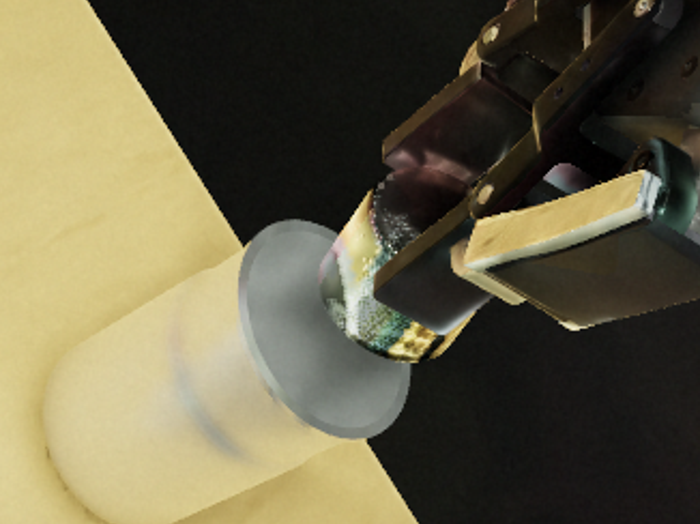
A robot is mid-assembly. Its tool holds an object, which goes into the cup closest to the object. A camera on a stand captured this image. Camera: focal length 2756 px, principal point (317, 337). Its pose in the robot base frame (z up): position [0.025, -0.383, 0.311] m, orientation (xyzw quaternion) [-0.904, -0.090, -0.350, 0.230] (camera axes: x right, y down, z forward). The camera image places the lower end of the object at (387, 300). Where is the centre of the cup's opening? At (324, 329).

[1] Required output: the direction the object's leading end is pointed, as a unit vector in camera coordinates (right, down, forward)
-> [-0.39, 0.57, 0.72]

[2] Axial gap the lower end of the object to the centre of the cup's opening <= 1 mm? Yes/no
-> no

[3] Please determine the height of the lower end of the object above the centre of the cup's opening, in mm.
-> 15.6

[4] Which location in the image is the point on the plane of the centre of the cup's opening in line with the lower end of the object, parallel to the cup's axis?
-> (343, 323)

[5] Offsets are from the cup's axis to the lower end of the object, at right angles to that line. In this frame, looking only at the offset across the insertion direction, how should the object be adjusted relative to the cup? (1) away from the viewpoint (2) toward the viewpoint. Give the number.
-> 2

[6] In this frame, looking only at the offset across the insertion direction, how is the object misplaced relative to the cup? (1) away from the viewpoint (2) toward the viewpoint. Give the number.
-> 1

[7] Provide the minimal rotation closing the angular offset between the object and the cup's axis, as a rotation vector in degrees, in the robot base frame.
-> [9, 19, 0]

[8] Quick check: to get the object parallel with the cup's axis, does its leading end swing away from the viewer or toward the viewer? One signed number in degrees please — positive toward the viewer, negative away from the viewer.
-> +9

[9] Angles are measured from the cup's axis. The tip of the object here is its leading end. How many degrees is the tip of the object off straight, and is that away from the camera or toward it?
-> 9°, away from the camera

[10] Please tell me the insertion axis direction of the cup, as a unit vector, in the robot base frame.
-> [0.00, 0.00, -1.00]

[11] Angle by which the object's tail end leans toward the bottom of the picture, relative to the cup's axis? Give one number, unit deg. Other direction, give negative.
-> -19

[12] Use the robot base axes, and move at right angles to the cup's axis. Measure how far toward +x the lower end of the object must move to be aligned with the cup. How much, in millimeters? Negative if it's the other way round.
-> -6.3
